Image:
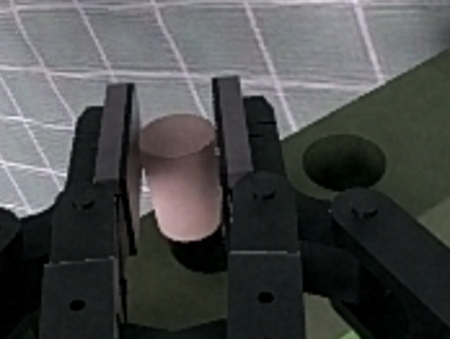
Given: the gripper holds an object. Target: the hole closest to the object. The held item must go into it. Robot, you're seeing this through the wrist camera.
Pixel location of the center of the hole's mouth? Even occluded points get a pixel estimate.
[211, 237]

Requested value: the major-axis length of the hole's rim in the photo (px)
88 px

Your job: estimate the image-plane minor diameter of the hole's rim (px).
68 px

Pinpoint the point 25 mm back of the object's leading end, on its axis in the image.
[176, 139]

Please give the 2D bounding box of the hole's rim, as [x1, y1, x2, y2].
[168, 205, 255, 273]

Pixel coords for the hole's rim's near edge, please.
[217, 273]

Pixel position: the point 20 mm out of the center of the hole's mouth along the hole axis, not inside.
[203, 182]

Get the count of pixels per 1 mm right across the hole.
3.9

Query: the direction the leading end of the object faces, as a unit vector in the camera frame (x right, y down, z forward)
[0.16, 0.89, 0.44]

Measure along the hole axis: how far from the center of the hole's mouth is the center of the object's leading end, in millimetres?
4 mm

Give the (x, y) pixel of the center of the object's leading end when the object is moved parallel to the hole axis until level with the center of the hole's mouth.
[191, 232]

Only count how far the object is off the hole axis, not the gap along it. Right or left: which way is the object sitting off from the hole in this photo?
left

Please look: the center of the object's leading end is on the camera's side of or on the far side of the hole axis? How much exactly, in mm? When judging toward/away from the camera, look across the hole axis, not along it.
far side, 3 mm

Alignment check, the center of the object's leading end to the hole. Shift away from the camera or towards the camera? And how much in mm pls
towards, 3 mm

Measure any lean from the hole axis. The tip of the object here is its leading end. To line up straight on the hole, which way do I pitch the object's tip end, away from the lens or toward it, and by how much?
Away from the lens, 10°

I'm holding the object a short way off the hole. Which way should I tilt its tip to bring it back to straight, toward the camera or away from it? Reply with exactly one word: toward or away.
away
